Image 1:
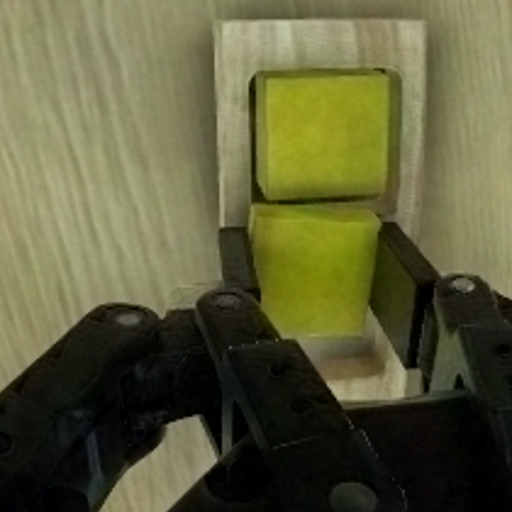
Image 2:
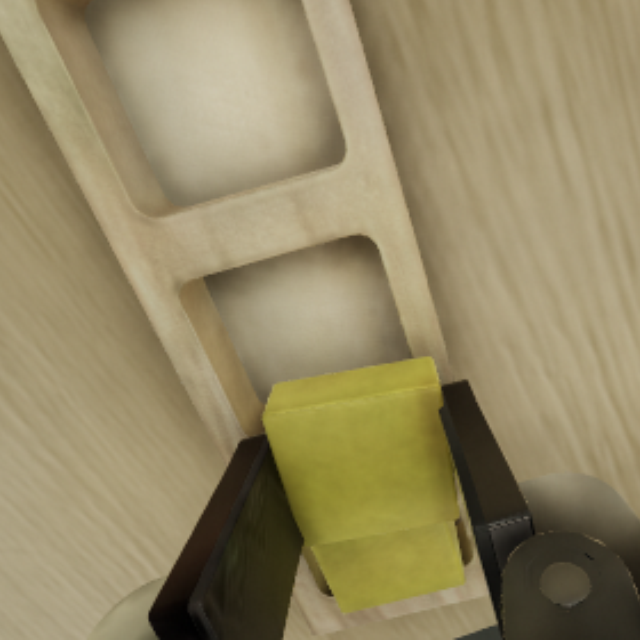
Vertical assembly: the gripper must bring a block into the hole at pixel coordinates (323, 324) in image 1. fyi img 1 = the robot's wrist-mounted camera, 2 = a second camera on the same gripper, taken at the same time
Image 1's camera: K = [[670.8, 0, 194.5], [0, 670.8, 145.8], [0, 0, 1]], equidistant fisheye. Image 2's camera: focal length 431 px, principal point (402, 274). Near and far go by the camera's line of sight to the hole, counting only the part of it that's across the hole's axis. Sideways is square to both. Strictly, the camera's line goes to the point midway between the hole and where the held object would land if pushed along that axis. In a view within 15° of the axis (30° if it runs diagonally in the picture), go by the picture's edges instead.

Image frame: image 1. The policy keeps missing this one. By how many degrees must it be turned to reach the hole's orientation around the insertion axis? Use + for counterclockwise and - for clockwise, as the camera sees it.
6°
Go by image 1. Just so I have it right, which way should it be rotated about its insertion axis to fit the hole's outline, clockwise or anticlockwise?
Anticlockwise
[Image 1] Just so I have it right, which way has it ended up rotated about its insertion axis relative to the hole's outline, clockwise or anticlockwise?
Clockwise
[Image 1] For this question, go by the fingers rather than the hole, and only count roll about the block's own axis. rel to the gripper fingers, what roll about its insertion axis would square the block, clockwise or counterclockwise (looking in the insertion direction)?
counterclockwise
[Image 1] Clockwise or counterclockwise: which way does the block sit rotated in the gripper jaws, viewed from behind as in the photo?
Clockwise
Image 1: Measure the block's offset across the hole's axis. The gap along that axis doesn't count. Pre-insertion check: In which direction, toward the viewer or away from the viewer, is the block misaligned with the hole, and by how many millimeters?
Toward the viewer, 21.5 mm
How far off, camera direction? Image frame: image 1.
21.5 mm too close to the camera.
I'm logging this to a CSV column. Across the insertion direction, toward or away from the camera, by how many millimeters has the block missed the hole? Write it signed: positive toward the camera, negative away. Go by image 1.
21.5
